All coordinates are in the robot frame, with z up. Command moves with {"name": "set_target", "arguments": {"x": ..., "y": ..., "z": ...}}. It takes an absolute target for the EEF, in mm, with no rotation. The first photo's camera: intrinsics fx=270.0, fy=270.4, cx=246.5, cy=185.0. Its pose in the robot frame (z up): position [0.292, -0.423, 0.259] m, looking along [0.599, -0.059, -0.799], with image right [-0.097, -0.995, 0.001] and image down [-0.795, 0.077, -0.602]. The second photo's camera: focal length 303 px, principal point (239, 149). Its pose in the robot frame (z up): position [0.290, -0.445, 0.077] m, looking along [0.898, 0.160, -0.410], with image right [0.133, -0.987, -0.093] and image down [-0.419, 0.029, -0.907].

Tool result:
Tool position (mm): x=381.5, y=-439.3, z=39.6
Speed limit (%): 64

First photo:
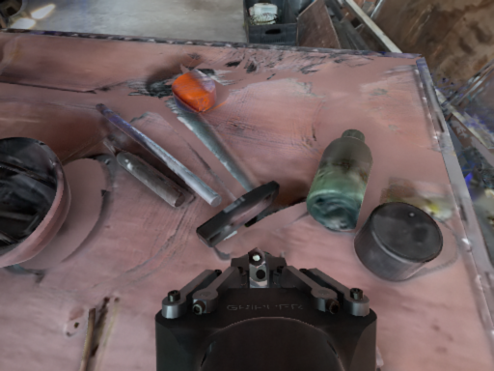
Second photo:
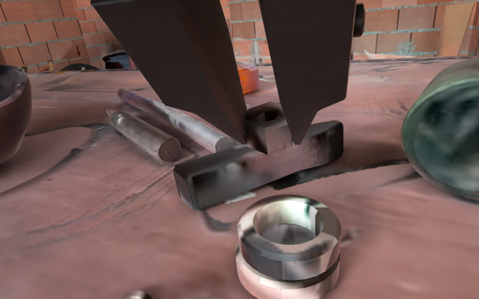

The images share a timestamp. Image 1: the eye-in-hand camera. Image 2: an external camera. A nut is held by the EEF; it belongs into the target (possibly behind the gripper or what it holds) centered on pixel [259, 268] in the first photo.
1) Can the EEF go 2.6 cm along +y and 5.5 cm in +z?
{"name": "set_target", "arguments": {"x": 381.5, "y": -413.3, "z": 94.6}}
